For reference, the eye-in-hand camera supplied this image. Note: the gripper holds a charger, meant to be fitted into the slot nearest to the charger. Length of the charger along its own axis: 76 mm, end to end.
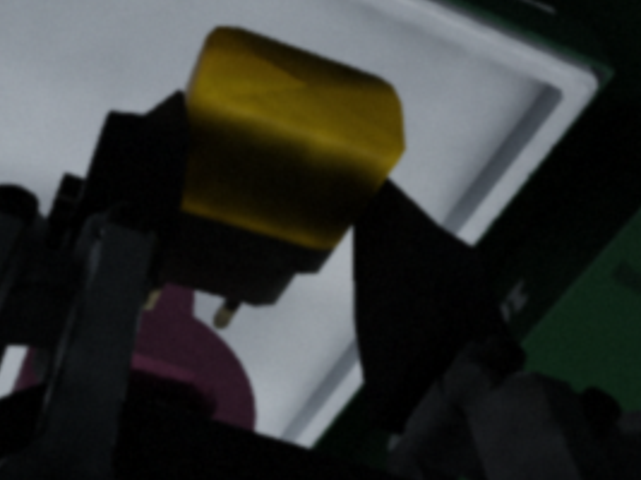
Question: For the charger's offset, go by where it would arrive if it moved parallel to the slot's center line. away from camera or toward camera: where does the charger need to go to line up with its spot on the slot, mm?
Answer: away from camera, 2.9 mm
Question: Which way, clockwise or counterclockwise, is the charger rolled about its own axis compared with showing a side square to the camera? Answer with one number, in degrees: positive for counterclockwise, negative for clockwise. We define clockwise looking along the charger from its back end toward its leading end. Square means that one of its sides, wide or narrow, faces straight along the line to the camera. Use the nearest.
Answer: 17.2
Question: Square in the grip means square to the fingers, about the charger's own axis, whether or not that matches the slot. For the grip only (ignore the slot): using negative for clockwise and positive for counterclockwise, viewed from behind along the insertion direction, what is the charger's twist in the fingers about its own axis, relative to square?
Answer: 3.1°
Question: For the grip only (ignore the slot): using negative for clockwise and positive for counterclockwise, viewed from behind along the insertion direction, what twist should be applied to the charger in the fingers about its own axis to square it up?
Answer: -3.1°
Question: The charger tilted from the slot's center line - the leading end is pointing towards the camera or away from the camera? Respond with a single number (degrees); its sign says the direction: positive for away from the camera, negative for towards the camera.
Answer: 8.7
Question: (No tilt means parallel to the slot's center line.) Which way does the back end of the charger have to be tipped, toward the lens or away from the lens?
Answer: Away from the lens
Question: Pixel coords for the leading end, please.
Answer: (181, 316)
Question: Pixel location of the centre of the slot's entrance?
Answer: (145, 385)
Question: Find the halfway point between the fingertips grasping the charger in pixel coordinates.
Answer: (272, 139)
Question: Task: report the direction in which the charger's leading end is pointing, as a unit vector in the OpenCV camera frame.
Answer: [-0.36, 0.62, 0.69]
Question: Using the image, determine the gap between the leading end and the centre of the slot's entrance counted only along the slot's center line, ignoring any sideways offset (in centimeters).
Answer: 3.05 cm
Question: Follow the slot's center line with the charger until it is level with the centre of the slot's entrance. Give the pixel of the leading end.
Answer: (140, 392)
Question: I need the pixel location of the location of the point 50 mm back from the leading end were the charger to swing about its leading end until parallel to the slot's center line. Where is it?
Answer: (265, 157)
